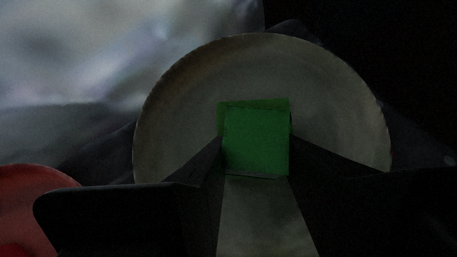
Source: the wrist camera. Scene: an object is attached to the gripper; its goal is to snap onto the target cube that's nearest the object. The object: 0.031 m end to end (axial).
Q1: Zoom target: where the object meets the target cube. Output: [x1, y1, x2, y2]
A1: [120, 37, 340, 257]
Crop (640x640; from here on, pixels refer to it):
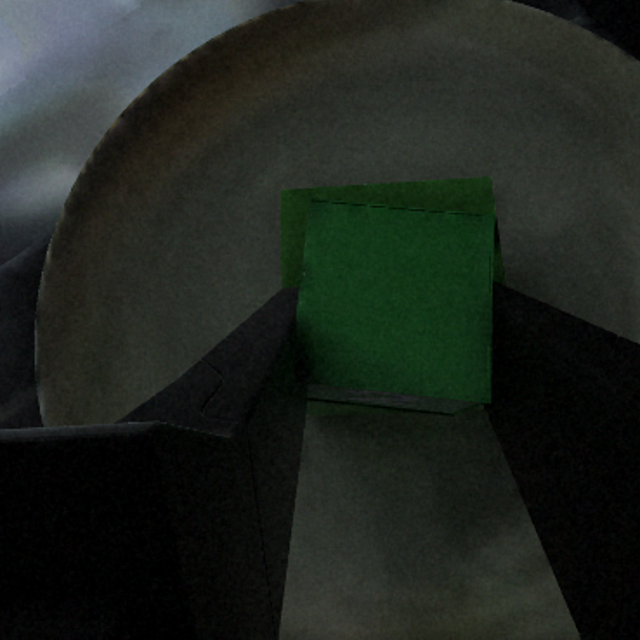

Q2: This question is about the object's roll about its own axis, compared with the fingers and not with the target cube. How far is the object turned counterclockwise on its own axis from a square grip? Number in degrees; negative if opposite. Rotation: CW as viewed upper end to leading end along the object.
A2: -9

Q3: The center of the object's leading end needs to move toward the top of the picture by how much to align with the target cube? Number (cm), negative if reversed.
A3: +1.2

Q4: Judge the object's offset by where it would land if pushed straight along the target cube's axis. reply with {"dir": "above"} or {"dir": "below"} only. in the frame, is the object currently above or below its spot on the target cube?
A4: {"dir": "below"}

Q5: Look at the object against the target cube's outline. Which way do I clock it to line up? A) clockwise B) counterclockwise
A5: B

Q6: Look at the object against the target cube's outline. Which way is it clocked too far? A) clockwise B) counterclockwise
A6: A

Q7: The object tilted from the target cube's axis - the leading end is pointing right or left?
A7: left
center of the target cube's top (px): (391, 282)
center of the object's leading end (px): (381, 332)
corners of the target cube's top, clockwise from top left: (280, 188), (492, 174), (521, 391), (280, 399)
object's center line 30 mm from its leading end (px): (395, 295)
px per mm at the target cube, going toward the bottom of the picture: 4.3
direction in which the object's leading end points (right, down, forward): [0.03, 0.31, 0.95]
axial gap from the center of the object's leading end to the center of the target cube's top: 0.4 cm
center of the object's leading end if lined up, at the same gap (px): (391, 277)
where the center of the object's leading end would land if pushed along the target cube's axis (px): (381, 336)
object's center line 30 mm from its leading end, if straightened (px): (382, 293)
